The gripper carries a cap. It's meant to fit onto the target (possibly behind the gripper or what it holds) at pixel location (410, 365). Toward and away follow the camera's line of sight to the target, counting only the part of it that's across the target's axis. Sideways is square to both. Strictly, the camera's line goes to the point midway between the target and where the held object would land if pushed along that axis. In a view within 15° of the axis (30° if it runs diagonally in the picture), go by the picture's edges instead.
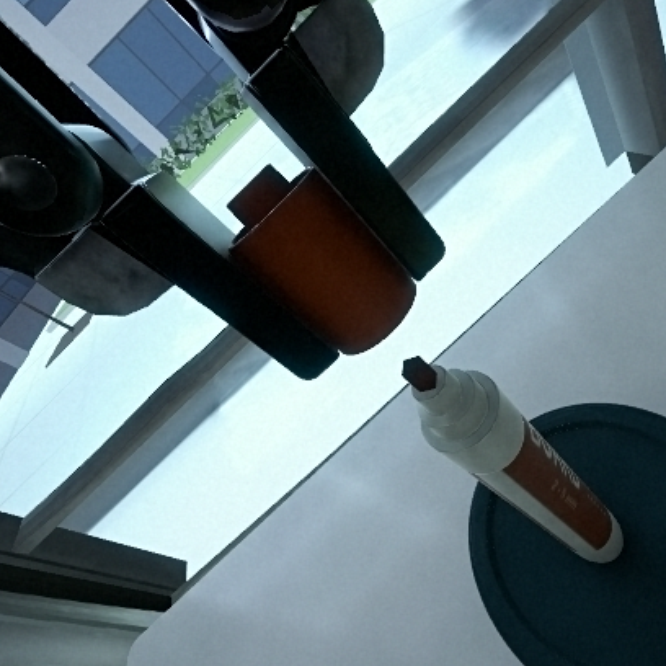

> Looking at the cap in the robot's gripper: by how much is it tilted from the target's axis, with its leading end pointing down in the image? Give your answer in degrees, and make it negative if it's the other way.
1.8

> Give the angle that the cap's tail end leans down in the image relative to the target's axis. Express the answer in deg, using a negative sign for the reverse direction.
-1.8
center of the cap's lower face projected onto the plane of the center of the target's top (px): [399, 337]

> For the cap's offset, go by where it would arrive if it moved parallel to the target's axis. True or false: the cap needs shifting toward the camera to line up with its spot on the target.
True

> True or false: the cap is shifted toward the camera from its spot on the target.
False

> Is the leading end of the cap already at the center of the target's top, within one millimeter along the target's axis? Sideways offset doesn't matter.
no
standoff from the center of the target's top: 7 mm
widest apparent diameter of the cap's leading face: 103 px
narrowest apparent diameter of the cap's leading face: 42 px
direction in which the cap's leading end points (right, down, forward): [0.63, 0.65, 0.42]
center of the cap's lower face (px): [377, 316]
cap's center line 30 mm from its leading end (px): [248, 185]

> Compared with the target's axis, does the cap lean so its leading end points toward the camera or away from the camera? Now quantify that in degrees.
toward, 10.6 degrees

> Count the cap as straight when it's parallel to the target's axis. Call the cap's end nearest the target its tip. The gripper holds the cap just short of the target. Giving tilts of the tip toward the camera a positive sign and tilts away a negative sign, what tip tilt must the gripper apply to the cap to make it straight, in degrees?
-10.6°
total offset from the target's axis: 8 mm
